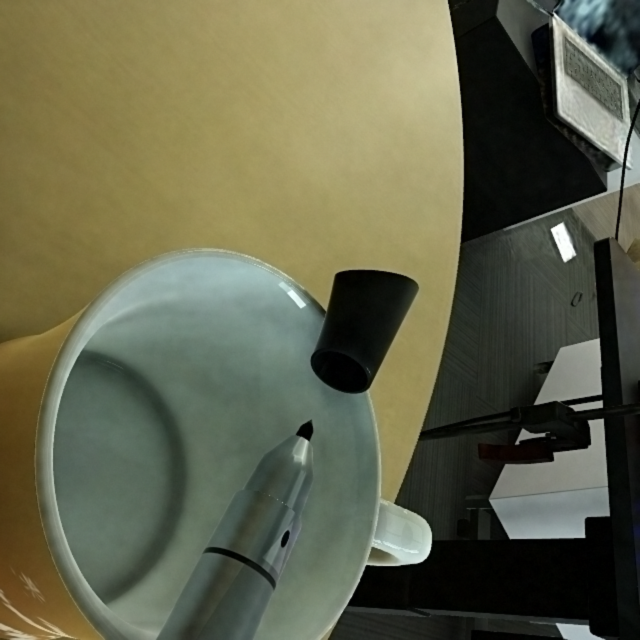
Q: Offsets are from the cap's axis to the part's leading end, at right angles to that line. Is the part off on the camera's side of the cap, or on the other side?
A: the camera's side
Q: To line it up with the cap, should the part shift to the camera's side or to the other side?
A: the other side
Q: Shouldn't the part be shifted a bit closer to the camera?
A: No
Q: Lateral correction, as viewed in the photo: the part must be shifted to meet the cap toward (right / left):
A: Right
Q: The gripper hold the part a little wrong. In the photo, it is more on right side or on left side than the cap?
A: Left side
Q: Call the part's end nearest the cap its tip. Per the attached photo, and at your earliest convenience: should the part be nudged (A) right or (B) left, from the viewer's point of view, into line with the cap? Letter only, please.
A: A
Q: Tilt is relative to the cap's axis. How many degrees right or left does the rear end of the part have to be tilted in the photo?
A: 2° left.
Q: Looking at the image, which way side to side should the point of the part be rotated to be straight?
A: Right
